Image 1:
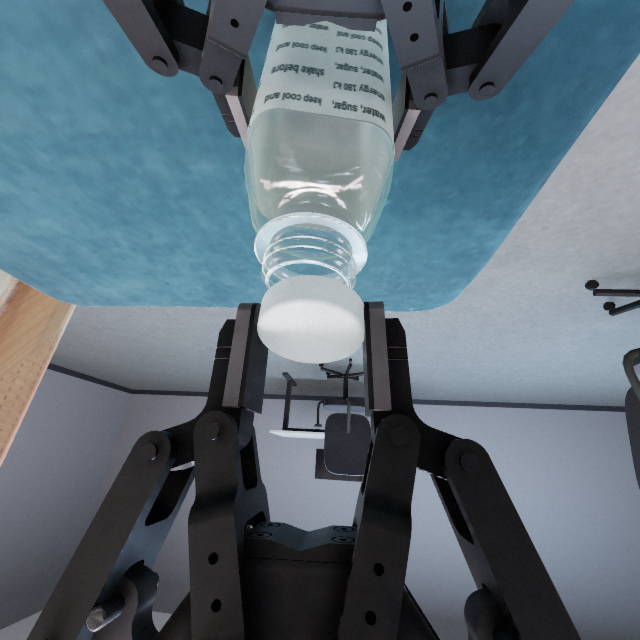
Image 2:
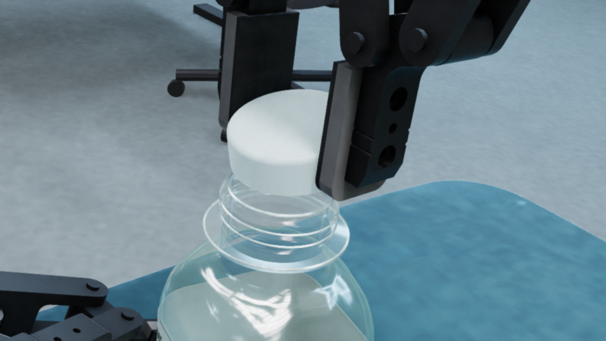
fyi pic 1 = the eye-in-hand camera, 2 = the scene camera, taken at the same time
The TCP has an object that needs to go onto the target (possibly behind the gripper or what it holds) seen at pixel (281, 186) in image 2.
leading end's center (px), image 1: (312, 312)
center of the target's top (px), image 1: (307, 286)
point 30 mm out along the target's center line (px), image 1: (301, 364)
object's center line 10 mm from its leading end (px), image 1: (311, 333)
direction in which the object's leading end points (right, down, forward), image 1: [0.05, -0.79, 0.62]
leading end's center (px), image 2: (296, 155)
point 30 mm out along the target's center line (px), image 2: (292, 90)
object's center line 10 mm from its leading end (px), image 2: (293, 126)
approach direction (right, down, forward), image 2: [-0.12, 0.87, 0.47]
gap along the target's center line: 7.8 mm
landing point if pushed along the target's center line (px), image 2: (293, 178)
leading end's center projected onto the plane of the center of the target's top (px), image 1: (314, 294)
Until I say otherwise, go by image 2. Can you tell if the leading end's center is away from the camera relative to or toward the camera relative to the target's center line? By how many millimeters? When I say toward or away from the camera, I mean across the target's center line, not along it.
away, 5.4 mm
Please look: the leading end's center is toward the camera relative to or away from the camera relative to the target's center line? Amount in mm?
away, 5.4 mm
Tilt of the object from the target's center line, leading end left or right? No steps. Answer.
right
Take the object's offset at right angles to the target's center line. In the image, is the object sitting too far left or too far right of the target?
Right
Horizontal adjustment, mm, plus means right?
-3.3 mm
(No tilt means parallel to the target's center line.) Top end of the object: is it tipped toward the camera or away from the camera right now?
toward
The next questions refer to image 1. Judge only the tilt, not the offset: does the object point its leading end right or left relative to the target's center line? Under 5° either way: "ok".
ok
